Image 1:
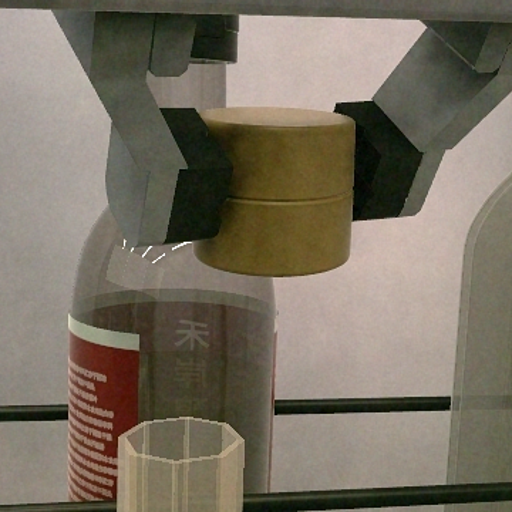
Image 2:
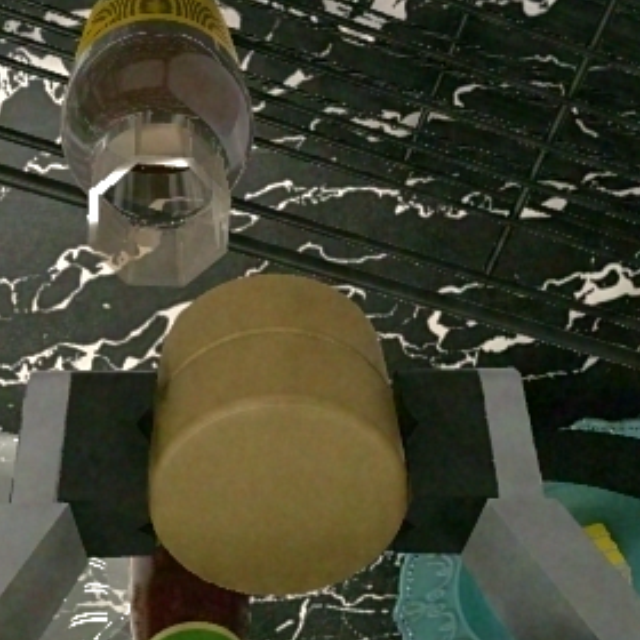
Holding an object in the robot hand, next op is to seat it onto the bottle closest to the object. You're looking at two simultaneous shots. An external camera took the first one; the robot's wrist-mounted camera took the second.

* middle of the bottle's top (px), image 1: (181, 438)
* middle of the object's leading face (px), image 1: (271, 254)
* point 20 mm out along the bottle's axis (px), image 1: (184, 337)
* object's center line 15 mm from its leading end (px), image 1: (273, 176)
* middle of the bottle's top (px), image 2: (159, 222)
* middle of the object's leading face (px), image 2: (271, 367)
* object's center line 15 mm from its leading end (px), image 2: (275, 440)
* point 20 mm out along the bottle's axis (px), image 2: (159, 273)
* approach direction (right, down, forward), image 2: [-0.12, -0.37, 0.92]
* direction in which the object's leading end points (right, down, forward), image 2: [-0.04, -0.46, 0.89]
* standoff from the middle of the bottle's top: 36.5 mm
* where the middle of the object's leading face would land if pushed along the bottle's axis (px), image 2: (248, 258)
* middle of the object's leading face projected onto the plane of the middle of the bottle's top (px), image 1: (264, 439)
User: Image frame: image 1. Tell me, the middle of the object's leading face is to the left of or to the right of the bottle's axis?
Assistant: right
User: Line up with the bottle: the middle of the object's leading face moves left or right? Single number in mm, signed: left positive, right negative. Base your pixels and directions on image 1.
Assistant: 15.9
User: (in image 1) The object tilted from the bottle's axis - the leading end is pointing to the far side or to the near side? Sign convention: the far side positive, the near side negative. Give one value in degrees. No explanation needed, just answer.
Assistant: 7
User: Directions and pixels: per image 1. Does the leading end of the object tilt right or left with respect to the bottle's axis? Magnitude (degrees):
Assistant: right, 1°
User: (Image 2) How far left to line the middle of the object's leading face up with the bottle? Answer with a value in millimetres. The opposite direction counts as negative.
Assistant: 13.7
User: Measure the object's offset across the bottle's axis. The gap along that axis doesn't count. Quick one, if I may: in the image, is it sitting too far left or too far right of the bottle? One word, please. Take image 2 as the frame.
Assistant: right
